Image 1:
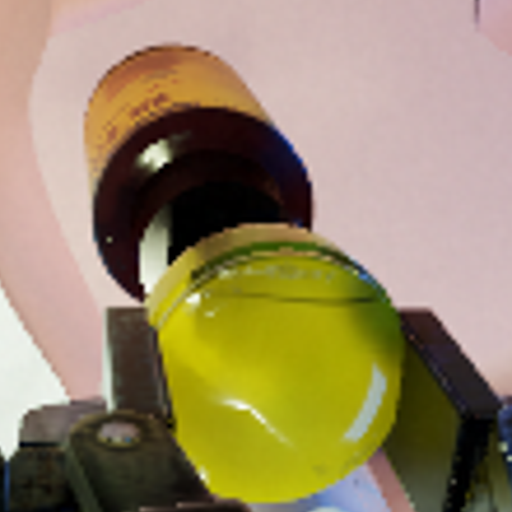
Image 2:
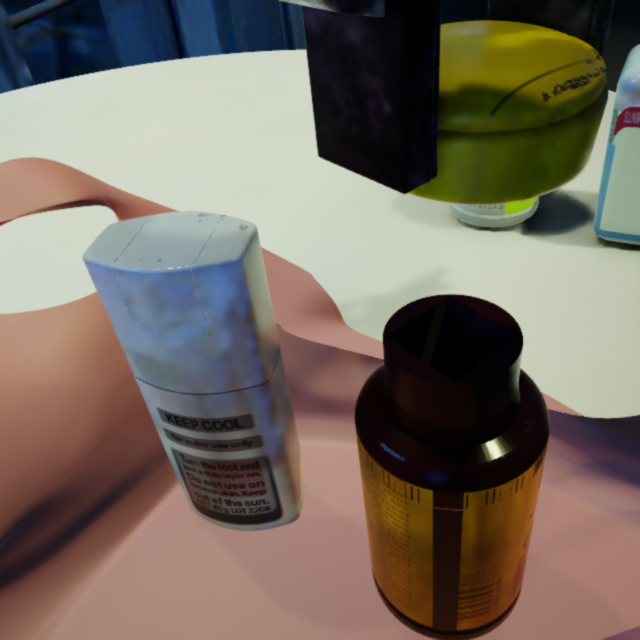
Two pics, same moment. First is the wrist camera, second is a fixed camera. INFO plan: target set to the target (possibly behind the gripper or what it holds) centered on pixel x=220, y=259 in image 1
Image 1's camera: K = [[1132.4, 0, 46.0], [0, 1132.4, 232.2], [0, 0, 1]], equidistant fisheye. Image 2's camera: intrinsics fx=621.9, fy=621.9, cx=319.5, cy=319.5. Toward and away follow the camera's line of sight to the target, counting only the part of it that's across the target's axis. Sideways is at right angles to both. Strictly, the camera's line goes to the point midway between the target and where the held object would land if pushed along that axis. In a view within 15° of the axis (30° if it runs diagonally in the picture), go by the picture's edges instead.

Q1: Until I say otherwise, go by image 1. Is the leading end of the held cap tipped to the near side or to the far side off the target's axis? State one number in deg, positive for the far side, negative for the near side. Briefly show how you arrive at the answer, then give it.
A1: If it were straight, the held cap would be seen about 27° from end-on
It's seen about 24° from end-on
Its rear end leans 27 - 24 = 3° to the near side, so its leading end points to the far side
Answer: +3

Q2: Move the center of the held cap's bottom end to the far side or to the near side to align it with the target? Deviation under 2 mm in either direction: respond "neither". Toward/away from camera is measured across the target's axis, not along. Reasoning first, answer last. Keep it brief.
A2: Image 1: leading end at (260, 349), target at (220, 259)
Image 2: leading end at (472, 143), target at (451, 335)
Let g be the gap along the axis, d the offset away from image 1's camera, and s the offset to the right in image 1
s ≈ 1.0 mm
In image 1 it looks 15.2 mm out along the axis: 0.38 g + 0.92 d - 0.01 s = 15.2
In image 2 it looks 34.7 mm out along the axis: 0.76 g + 0.19 d - 0.63 s = 34.7
Solving: g = 47.2 mm, d = -3.0 mm
Answer: Far side

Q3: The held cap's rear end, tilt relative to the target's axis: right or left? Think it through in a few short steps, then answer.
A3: Leading end at (260, 349)
10 mm back along its center line: (273, 374)
If it were straight, that would be at (271, 378)
The difference has a component of 3.1 px right
At about 6.81 px/mm, that's 3.1 / 6.81 = 0.5 mm
Its rear end leans asin(0.5 / 10) = 3° that way, so its leading end points left
Answer: Right
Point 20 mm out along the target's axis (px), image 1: (235, 299)
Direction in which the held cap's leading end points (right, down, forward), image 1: [-0.01, -0.27, 0.96]
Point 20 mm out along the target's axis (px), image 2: (453, 264)
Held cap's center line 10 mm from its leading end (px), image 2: (477, 88)
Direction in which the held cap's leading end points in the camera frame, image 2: [0.08, 0.73, 0.68]
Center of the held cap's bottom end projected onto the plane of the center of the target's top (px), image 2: (463, 341)
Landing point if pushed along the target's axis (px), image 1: (219, 243)
